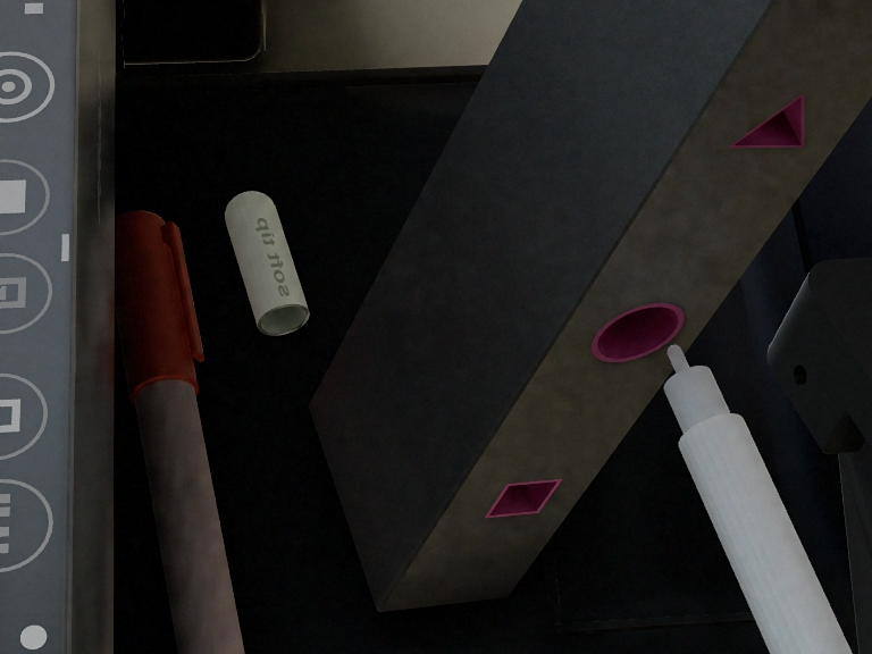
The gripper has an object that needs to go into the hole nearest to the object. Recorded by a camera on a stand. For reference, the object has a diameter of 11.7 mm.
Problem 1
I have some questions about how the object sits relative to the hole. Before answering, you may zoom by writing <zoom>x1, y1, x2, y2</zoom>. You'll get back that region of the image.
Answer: <zoom>570, 220, 870, 520</zoom>
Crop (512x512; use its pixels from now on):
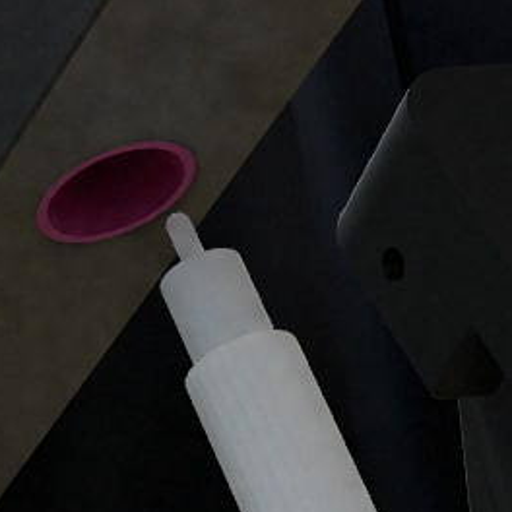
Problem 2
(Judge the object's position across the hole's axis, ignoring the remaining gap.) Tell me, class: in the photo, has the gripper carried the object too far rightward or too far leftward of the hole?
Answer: It has carried it too far rightward.
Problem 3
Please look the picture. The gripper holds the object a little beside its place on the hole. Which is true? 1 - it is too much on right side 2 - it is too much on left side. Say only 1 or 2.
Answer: 1
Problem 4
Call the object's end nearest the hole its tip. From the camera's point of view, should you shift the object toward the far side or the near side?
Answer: The near side
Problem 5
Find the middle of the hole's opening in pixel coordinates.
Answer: (115, 192)
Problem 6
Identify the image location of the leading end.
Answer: (173, 214)
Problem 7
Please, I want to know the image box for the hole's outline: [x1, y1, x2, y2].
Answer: [45, 148, 185, 236]
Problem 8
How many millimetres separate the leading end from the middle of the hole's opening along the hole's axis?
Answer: 4 mm
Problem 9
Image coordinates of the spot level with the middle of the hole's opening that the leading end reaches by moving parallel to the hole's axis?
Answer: (160, 184)
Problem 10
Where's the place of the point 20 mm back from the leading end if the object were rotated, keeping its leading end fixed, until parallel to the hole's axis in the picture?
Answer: (247, 379)
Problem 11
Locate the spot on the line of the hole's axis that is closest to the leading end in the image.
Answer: (129, 223)
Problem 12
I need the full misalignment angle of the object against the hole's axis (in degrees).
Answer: 1
